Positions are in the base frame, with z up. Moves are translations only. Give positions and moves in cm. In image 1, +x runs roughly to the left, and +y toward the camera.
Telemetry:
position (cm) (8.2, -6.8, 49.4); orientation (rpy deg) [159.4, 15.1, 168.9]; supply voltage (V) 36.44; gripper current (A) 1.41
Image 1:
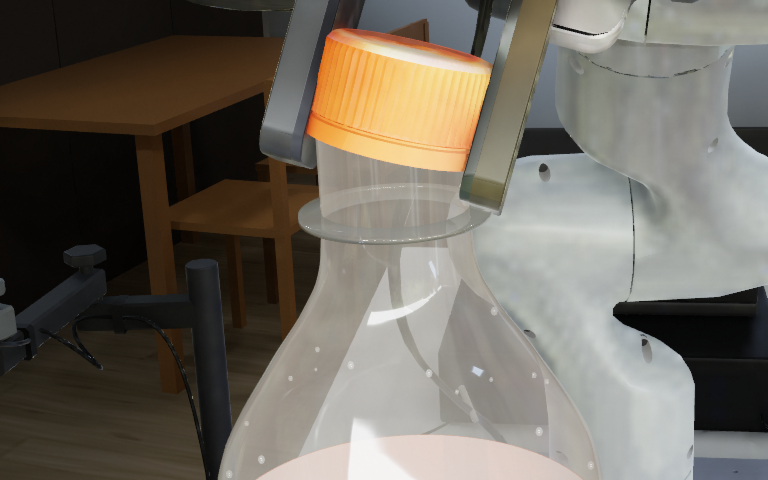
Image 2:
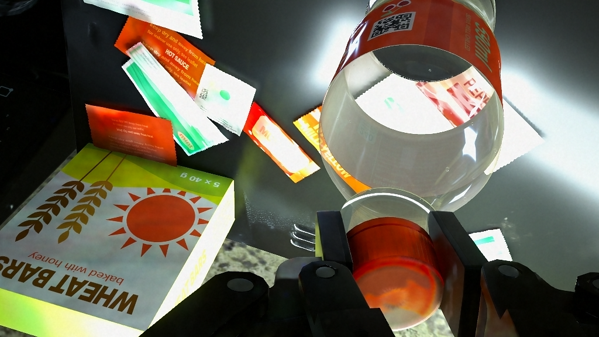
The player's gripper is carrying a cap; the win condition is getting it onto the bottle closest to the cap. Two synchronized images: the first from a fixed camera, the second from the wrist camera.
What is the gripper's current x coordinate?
8.2

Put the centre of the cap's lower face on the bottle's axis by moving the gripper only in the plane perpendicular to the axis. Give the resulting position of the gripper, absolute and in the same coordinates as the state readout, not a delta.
(8.2, -6.8, 49.4)
